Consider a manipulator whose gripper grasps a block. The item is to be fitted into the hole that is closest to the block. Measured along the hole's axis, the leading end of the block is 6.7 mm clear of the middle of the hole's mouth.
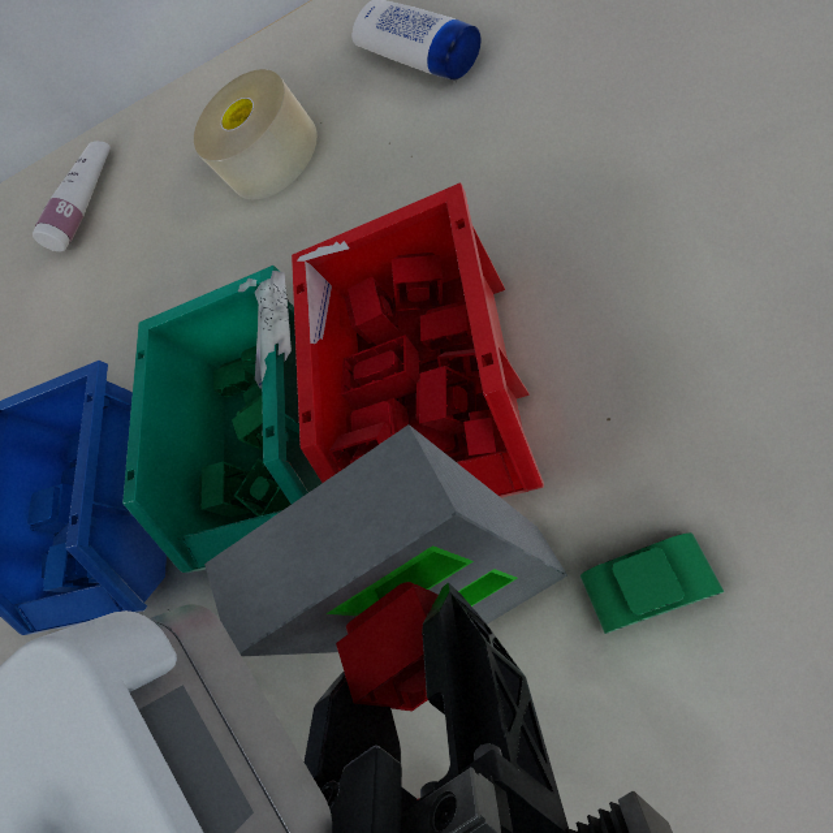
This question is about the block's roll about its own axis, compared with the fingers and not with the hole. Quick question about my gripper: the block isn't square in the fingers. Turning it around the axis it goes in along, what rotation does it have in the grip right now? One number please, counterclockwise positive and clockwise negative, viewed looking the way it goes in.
-3°
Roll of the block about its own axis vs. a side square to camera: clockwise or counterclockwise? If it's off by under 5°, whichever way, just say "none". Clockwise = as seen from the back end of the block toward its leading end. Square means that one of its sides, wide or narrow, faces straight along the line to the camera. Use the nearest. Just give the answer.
Counterclockwise
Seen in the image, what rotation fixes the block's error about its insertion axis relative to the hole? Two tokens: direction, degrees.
clockwise 4
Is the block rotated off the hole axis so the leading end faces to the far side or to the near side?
Far side
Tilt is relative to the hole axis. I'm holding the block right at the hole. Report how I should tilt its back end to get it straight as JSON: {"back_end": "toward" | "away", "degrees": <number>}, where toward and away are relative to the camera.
{"back_end": "away", "degrees": 12}
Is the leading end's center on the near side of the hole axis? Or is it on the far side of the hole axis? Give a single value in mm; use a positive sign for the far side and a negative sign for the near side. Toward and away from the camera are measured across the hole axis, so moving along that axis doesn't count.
-1.2
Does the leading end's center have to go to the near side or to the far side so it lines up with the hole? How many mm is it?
Far side, 1.2 mm
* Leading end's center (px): (396, 611)
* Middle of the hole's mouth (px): (405, 585)
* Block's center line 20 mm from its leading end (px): (419, 670)
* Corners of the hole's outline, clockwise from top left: (334, 610), (429, 550), (467, 563), (385, 614)
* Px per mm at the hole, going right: 3.0
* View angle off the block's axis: 64°
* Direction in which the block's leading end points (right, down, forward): [-0.37, -0.65, 0.67]
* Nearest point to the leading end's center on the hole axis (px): (413, 604)
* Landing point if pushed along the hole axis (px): (388, 593)
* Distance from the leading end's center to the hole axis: 6.2 mm
